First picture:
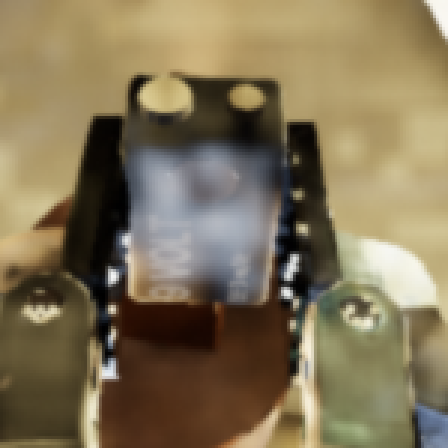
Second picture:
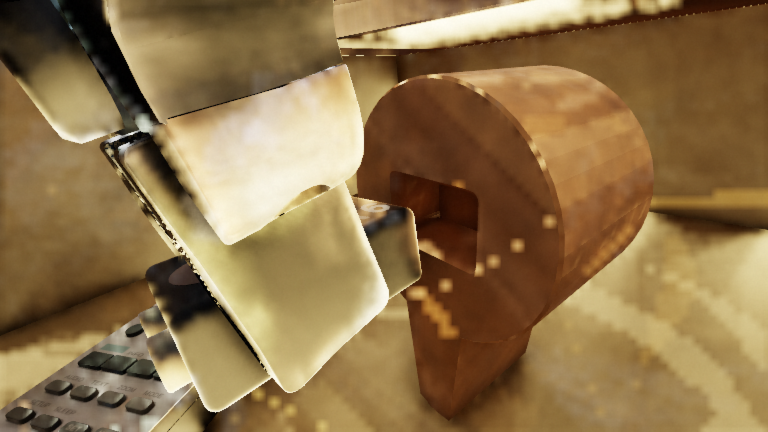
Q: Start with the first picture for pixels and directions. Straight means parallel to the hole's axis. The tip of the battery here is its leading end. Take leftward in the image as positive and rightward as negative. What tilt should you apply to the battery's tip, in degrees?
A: 4.9°
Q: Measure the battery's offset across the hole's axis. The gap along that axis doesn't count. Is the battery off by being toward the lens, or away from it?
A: Away from the lens, 3.2 mm.
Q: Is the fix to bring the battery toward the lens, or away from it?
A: Toward the lens, 3.2 mm.
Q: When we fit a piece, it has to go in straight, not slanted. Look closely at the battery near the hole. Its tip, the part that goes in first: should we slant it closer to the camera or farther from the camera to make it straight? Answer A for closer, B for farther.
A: B
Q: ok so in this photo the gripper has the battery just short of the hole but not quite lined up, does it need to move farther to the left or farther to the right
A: farther to the left
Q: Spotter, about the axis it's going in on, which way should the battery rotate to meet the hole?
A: Clockwise
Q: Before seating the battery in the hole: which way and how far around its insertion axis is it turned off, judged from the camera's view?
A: counterclockwise 4.9°
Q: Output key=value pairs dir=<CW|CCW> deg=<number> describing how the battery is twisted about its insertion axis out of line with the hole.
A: dir=CCW deg=4.9
